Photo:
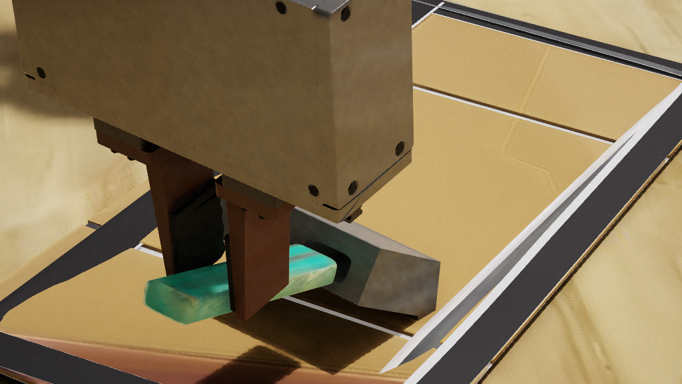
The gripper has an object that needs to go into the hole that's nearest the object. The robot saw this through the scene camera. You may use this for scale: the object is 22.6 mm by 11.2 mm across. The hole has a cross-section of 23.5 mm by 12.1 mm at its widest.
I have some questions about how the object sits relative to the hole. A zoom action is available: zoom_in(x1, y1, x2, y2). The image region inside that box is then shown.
zoom_in(180, 130, 370, 320)
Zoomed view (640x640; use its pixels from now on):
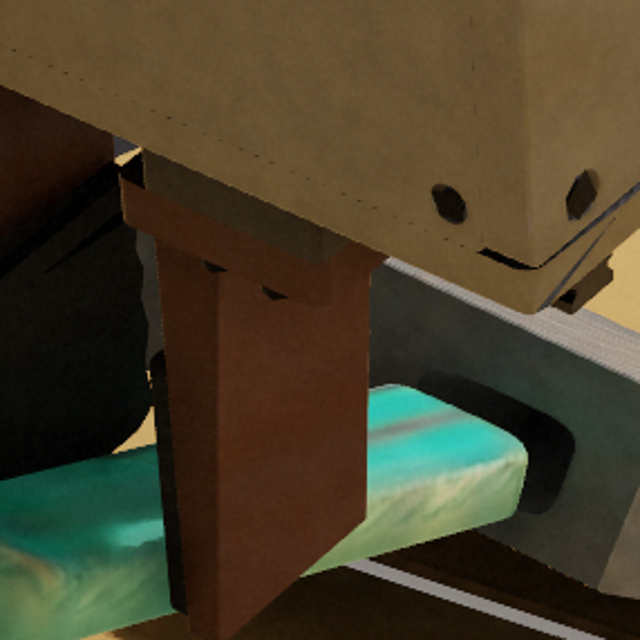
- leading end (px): (454, 449)
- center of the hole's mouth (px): (486, 441)
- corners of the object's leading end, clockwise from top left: (393, 374), (537, 441), (516, 524), (373, 456)
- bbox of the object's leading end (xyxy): [373, 374, 537, 524]
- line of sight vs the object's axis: 36°
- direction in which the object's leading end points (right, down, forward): [0.55, -0.12, 0.82]
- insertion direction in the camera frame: [0.48, 0.13, 0.87]
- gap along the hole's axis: 2.4 mm
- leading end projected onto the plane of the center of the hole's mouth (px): (464, 451)
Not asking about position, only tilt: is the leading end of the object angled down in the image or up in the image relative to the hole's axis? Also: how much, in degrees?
up, 15°
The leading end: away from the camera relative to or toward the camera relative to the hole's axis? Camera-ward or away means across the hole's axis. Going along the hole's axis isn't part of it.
away
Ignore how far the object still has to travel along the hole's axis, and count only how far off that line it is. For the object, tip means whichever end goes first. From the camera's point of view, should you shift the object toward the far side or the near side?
The near side
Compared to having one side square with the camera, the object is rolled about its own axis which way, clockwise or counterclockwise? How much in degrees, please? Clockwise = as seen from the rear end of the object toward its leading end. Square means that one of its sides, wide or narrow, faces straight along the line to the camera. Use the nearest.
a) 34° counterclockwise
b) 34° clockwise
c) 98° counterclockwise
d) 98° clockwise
b
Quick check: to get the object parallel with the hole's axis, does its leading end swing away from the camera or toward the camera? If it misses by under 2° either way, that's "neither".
away
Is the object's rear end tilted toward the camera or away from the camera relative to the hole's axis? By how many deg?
away, 3°
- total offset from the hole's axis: 3.1 mm
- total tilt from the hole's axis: 15°
